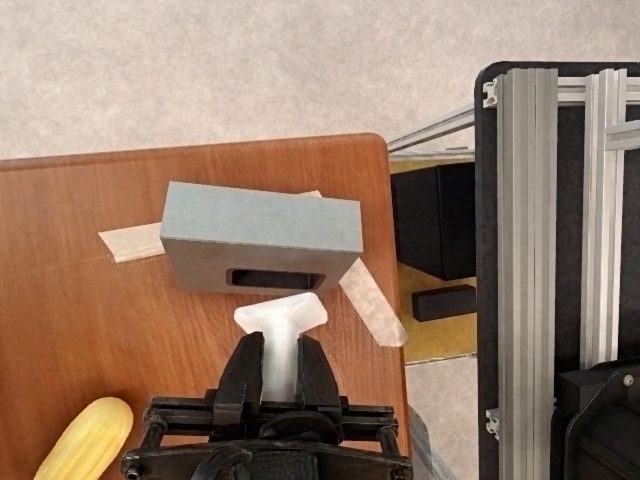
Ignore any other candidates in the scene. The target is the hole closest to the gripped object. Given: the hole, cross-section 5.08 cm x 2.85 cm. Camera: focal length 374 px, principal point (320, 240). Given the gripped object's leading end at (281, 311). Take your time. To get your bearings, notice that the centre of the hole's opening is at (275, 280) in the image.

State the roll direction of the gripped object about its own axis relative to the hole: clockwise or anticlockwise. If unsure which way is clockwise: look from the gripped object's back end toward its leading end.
Anticlockwise
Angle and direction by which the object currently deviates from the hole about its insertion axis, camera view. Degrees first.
31° counterclockwise
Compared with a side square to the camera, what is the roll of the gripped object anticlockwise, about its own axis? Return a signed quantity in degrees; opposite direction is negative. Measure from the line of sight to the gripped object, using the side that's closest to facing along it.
24
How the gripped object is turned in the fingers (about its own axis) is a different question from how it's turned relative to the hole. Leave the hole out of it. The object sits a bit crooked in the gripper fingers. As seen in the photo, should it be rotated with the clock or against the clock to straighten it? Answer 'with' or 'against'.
with
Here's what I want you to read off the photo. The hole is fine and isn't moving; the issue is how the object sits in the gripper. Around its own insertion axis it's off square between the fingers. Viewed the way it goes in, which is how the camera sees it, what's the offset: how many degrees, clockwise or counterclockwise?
27 degrees counterclockwise
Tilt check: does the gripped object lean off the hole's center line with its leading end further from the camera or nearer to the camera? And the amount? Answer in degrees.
18° further
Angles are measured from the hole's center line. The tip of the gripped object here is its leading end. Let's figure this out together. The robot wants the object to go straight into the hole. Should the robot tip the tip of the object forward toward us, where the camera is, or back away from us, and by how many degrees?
Forward toward us, 18 degrees.
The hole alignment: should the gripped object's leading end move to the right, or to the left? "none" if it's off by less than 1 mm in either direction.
Left
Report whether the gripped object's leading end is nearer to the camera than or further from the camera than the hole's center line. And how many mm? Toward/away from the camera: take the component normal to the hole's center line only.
7.0 mm nearer
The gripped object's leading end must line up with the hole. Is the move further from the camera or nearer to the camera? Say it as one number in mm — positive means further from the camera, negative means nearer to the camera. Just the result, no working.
7.0
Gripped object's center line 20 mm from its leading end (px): (279, 344)
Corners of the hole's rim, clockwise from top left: (232, 269), (321, 274), (311, 289), (231, 285)
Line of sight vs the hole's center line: 71°
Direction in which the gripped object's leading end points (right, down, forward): [-0.03, -0.73, 0.68]
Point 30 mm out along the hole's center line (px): (273, 330)
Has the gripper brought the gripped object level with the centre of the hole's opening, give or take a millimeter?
No
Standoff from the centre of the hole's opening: 21.1 mm
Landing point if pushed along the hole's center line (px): (282, 276)
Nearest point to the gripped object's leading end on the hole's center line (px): (274, 314)
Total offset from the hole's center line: 8.2 mm
